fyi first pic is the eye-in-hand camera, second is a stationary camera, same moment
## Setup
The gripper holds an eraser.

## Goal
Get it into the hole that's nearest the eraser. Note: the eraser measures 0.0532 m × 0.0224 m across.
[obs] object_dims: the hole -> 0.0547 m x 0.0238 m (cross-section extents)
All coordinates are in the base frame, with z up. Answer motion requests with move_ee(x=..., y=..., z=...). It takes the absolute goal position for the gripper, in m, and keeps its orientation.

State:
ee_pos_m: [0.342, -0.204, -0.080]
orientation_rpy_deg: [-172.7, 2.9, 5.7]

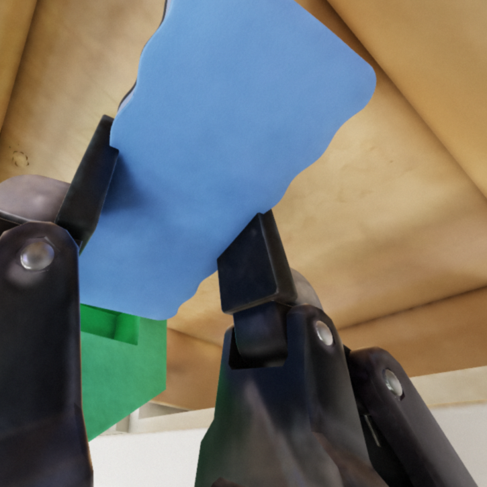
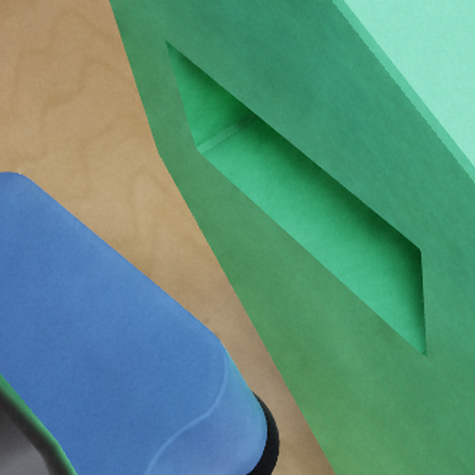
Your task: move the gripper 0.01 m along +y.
move_ee(x=0.342, y=-0.194, z=-0.080)
